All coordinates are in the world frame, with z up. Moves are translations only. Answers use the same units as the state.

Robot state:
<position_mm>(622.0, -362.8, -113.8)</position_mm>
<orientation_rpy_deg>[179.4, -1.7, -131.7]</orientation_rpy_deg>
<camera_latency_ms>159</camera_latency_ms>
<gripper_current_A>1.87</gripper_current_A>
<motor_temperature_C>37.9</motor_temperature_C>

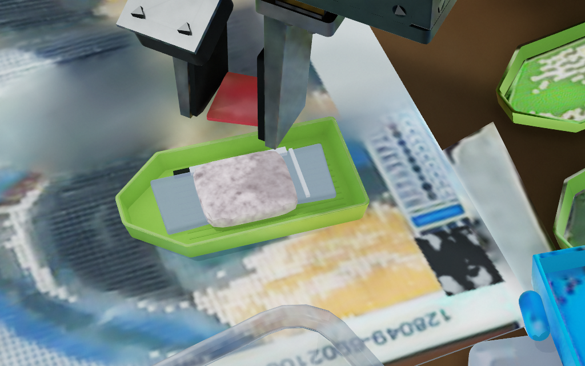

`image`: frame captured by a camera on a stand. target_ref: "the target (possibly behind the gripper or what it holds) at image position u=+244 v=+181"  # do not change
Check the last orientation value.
[179.4, -1.7, -131.7]
